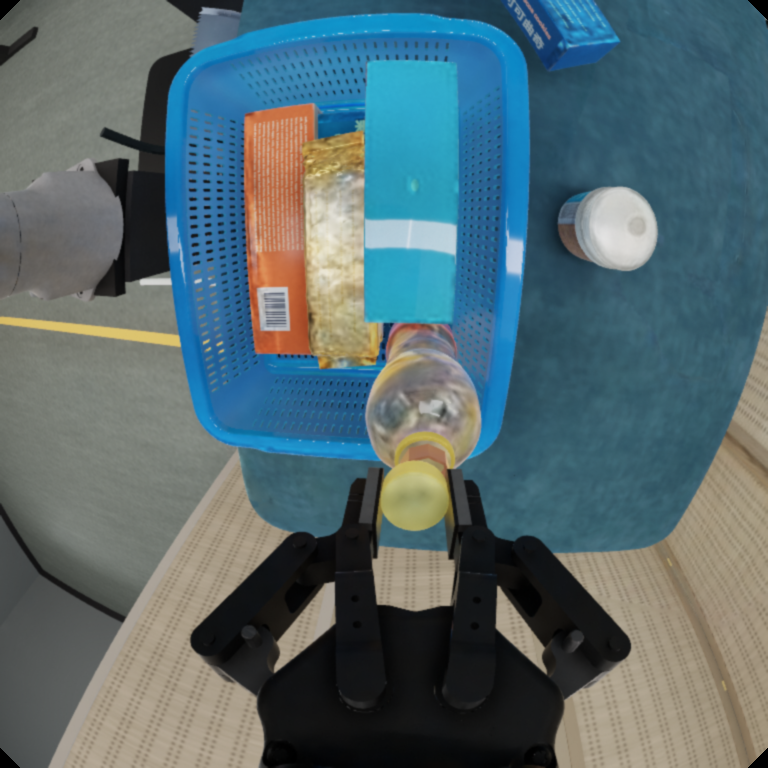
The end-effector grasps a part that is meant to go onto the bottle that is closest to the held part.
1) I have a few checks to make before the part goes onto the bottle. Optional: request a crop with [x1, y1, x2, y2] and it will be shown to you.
[320, 390, 470, 540]
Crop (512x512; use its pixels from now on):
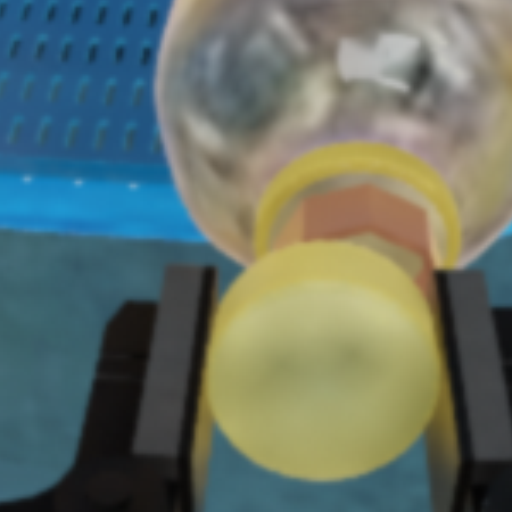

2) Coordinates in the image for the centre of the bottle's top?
[358, 294]

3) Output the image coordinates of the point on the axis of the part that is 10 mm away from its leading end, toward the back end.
[323, 373]

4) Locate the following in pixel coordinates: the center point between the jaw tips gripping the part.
[321, 349]

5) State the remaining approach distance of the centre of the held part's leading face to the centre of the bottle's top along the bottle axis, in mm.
7 mm

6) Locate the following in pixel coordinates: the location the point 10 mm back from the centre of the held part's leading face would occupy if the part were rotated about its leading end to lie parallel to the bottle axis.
[322, 388]

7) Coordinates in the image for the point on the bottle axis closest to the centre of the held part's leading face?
[359, 325]

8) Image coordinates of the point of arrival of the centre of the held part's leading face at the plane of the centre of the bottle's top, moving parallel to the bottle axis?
[324, 306]

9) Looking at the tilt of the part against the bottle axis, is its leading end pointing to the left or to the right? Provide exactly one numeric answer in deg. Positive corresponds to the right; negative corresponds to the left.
-1

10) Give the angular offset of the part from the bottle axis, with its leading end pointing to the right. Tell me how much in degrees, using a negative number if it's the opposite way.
-1

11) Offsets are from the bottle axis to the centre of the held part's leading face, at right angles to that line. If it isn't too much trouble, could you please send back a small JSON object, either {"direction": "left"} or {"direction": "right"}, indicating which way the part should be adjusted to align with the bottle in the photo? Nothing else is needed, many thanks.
{"direction": "right"}

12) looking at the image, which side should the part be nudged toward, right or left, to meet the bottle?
right

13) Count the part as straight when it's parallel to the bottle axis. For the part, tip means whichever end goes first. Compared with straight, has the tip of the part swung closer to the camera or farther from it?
farther

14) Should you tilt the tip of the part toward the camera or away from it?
toward

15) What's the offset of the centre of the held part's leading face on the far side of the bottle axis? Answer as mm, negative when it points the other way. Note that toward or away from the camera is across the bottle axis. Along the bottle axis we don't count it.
2
